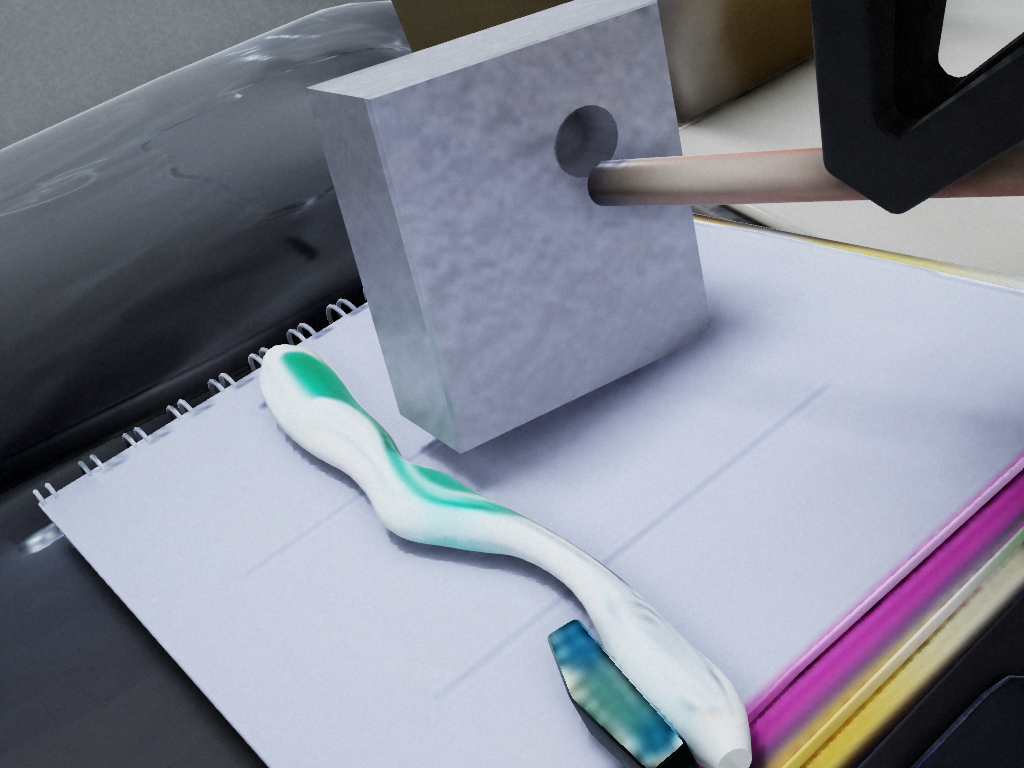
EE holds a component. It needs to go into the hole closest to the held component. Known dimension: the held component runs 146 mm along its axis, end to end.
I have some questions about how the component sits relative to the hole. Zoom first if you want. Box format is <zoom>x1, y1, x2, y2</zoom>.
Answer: <zoom>500, 50, 730, 280</zoom>
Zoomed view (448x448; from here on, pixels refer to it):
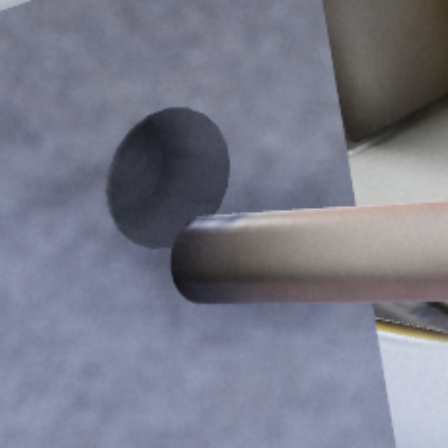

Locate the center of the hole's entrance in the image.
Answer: (169, 178)

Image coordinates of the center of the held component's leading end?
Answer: (202, 260)

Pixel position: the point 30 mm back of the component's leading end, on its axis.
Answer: (440, 250)

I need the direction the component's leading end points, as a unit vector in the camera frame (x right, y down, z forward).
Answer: [-0.67, -0.09, 0.74]

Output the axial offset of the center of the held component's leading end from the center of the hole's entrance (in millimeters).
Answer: 3.1 mm

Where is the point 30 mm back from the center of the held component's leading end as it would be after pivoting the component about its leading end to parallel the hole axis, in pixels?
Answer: (391, 302)

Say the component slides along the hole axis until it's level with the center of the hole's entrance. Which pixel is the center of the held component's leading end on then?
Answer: (184, 256)

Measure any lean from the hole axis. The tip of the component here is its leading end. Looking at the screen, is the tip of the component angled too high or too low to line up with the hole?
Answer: Too low

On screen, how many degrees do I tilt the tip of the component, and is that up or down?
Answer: 10°, up

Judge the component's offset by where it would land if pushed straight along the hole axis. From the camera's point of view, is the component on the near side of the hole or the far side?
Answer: The far side.

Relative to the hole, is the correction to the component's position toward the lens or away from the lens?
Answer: Toward the lens

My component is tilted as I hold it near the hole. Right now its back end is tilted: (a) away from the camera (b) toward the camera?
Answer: a

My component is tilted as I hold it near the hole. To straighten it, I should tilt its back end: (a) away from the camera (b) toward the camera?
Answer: b

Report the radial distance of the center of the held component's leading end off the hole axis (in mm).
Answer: 8.1 mm

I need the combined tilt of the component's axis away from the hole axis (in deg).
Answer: 14°
